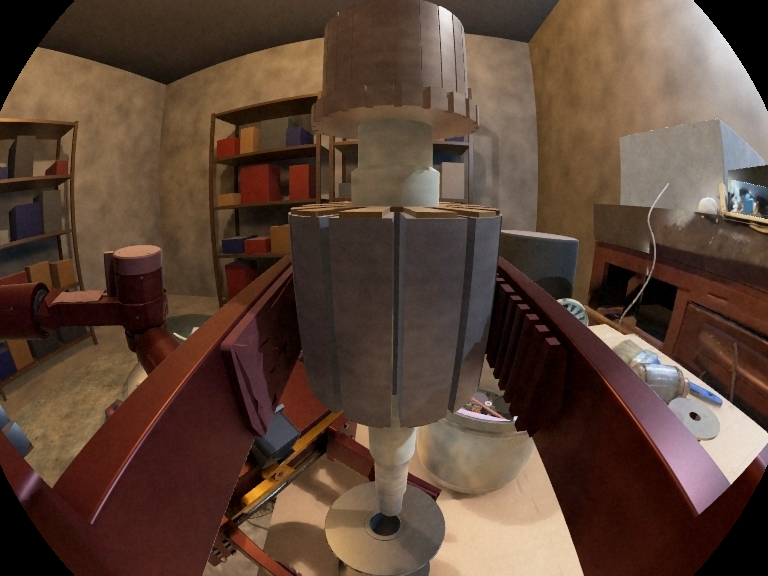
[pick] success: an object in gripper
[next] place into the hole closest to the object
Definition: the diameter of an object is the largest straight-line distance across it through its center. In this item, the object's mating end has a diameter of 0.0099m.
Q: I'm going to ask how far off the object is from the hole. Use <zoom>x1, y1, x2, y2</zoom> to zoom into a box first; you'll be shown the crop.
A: <zoom>340, 450, 440, 550</zoom>
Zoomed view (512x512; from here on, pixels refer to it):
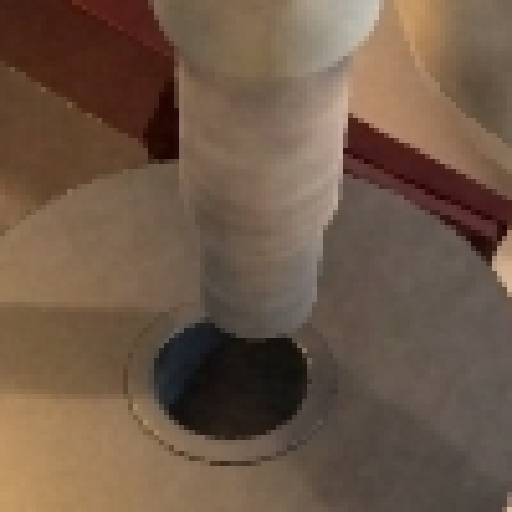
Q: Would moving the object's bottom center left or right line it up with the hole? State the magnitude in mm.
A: Left, 2 mm
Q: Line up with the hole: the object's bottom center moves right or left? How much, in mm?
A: Left, 2 mm
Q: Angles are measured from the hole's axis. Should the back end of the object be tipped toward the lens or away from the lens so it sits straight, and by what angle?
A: Away from the lens, 4°
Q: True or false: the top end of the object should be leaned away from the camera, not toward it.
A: True
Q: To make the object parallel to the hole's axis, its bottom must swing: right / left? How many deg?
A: 0°
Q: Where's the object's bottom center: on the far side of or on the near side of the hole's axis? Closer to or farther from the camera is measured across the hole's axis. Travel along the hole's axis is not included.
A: Far side
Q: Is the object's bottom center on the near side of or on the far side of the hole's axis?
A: Far side
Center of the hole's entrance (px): x=230, y=376
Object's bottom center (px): x=257, y=296
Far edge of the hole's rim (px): x=233, y=316
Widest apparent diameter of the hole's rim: 155 px
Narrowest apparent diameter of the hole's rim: 122 px
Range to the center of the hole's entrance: 14.8 cm
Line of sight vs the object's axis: 27°
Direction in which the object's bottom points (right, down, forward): [0.00, 0.94, 0.33]
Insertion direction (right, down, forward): [0.00, 0.96, 0.27]
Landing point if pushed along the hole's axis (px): x=255, y=352
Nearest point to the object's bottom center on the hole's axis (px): x=231, y=321
